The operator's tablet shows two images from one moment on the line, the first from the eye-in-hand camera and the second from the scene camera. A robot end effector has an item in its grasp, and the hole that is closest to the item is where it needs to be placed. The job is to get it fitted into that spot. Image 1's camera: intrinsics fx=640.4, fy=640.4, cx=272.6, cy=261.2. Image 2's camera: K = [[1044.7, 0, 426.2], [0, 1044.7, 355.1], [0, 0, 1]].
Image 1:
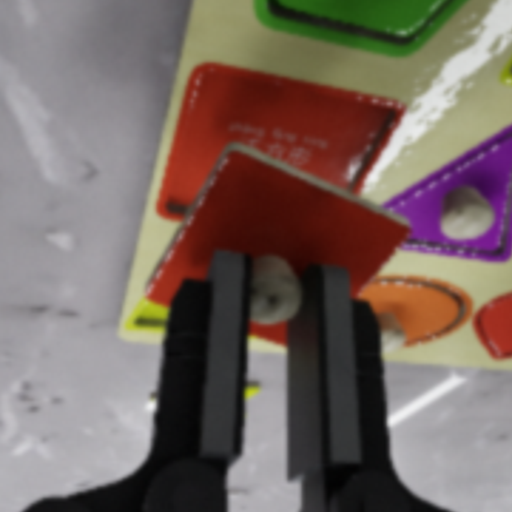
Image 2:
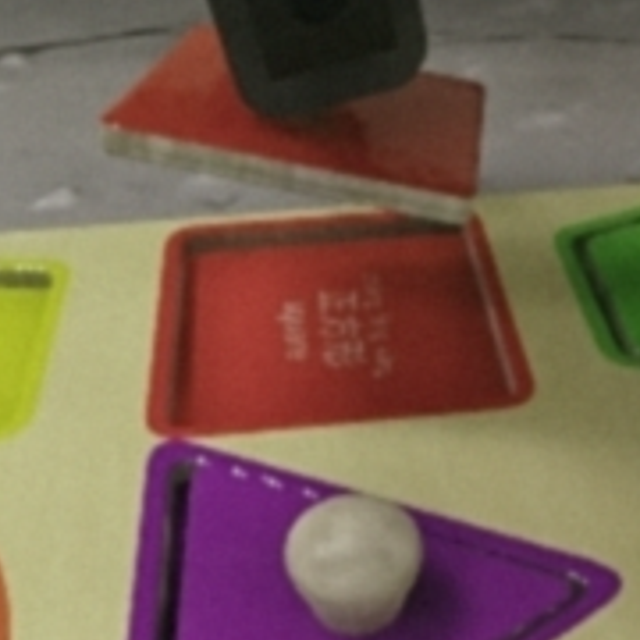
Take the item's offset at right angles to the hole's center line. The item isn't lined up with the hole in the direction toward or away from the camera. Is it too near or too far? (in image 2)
Too far
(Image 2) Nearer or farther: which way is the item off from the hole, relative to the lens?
Farther
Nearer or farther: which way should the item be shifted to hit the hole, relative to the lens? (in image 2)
Nearer
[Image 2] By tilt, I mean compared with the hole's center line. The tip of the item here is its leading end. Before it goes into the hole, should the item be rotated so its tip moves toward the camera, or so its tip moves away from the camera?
It should be rotated so its tip moves away from the camera.
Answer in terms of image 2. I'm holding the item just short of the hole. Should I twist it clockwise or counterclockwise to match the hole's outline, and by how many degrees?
Counterclockwise, 13 degrees.
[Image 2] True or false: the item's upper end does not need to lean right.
true
